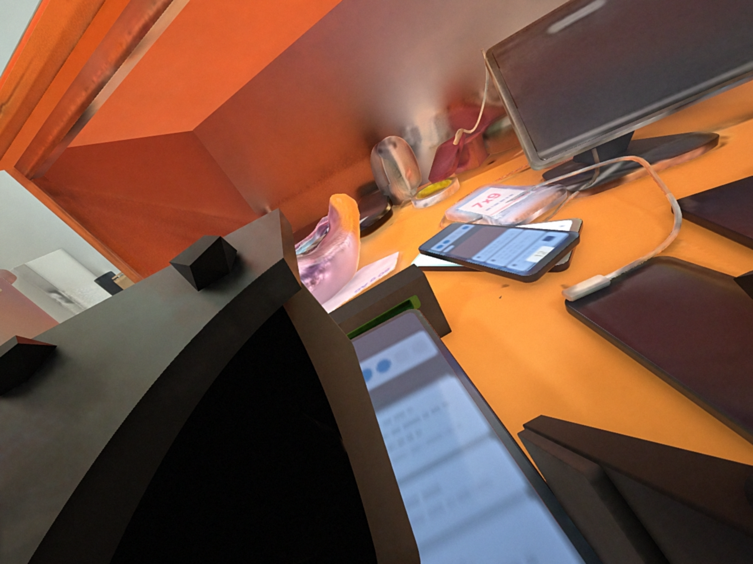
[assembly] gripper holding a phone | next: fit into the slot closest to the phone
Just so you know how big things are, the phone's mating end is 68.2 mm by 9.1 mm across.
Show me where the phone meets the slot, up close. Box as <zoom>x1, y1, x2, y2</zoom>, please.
<zoom>160, 134, 590, 564</zoom>
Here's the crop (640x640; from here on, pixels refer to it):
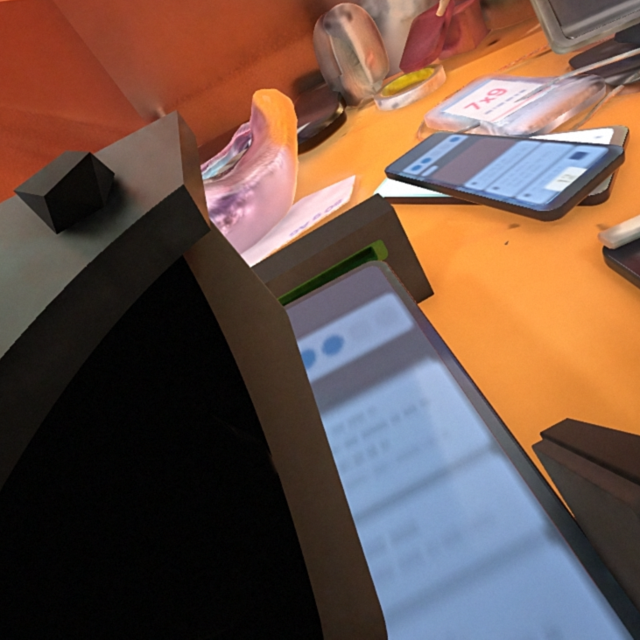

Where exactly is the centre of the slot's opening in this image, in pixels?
(318, 286)

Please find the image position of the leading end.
(316, 296)

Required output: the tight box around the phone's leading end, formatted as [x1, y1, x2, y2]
[254, 261, 376, 330]

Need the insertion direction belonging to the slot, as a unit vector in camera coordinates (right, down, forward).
[-0.22, -0.40, 0.89]

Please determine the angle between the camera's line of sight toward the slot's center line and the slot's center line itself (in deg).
36°

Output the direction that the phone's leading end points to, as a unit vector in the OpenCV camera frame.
[-0.21, -0.40, 0.89]

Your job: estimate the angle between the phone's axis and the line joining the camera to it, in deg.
37°

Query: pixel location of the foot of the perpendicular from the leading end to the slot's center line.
(331, 320)

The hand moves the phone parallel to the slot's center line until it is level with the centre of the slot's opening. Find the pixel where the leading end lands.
(304, 264)

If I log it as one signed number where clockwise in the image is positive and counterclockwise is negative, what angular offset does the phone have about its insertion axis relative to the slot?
2°

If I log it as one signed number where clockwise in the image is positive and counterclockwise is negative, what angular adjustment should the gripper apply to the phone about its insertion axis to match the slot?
-2°

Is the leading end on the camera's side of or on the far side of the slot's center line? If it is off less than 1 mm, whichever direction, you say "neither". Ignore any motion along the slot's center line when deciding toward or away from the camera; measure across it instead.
Camera's side
